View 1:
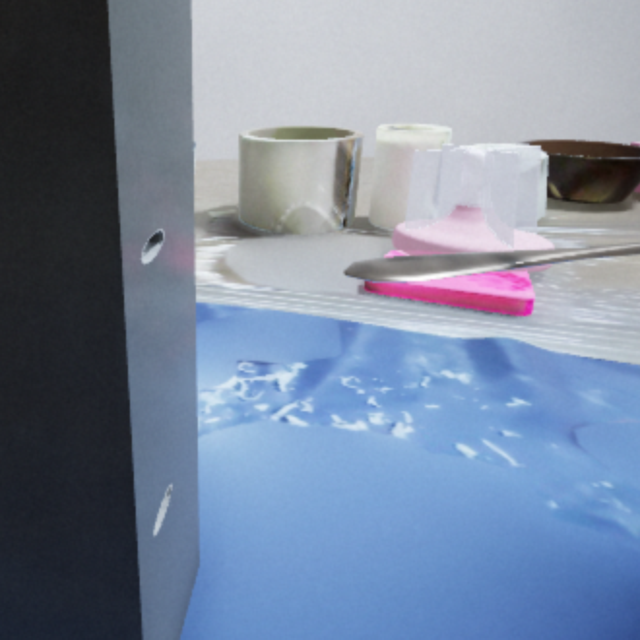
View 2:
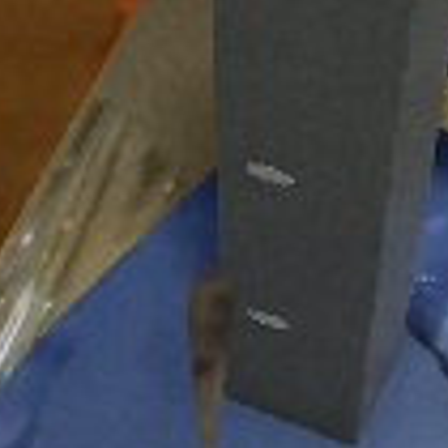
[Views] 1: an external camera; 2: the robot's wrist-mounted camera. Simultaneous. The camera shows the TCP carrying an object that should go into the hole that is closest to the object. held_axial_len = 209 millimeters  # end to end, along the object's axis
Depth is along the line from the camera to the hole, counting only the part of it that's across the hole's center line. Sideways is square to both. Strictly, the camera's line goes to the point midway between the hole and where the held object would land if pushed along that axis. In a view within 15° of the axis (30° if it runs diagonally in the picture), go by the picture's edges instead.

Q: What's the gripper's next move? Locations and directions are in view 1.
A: Swing the object's tail end 8.3° down in the image and 25.4° closer to the camera, pivoting on its leading end. Shift the object 2.1 mm up in the image. Then push it straight in.

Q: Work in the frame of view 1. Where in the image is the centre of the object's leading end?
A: [345, 273]

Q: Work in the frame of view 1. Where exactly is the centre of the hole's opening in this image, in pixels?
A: [153, 246]

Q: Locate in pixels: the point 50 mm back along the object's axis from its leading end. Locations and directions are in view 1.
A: [621, 249]

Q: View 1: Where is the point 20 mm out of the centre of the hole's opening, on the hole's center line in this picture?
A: [277, 254]

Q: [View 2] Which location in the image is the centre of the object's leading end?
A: [210, 267]

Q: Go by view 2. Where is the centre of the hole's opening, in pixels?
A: [270, 174]

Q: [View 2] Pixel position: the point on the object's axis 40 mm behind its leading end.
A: [208, 427]

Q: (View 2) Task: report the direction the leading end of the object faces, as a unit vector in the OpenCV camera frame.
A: [-0.03, -0.73, 0.68]

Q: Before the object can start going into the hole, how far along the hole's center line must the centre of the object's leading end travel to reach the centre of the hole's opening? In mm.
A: 30.2 mm

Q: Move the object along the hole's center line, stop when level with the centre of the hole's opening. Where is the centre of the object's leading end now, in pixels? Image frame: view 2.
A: [269, 180]

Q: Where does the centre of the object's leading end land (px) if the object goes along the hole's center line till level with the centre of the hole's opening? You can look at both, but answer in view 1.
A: [153, 259]
